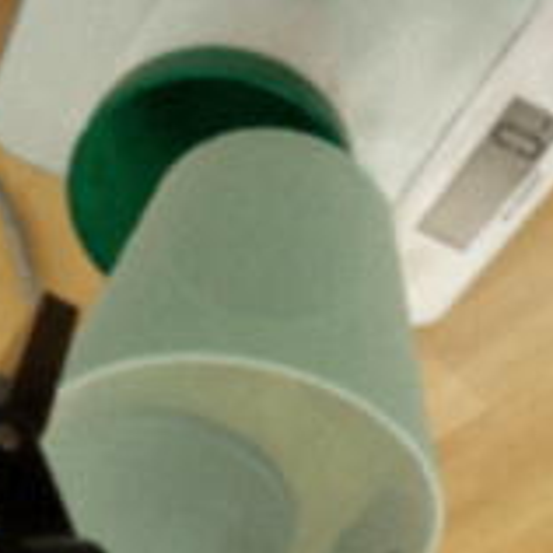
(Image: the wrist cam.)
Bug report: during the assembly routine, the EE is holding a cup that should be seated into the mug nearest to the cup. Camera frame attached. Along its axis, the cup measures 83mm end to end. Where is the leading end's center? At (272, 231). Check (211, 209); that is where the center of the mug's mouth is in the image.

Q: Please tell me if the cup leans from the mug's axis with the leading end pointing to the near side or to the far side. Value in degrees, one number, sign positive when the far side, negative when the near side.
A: -5
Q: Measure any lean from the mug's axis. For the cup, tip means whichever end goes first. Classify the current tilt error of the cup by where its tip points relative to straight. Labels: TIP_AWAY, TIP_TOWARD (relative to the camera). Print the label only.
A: TIP_TOWARD
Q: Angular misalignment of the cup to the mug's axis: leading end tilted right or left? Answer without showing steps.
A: Right
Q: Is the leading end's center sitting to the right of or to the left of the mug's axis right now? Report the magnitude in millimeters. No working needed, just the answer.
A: Right, 15.6 mm
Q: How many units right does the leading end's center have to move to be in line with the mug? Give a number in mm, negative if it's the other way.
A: -15.6
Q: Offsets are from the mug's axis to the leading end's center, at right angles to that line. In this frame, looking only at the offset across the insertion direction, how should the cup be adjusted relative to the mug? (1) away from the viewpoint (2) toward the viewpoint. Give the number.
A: 1
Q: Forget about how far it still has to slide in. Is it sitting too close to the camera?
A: Yes
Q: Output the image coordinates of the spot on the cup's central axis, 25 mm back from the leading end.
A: (260, 298)
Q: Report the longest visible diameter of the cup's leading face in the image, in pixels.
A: 241 px
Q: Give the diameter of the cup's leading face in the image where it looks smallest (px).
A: 192 px
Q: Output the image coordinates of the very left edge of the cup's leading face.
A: (154, 210)
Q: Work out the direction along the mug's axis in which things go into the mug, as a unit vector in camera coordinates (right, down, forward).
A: [0.09, -0.60, 0.79]
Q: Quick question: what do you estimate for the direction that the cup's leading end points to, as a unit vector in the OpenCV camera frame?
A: [0.14, -0.66, 0.74]
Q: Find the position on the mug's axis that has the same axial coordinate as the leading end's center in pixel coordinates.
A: (207, 229)
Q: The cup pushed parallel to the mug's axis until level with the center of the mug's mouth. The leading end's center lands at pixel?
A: (274, 211)
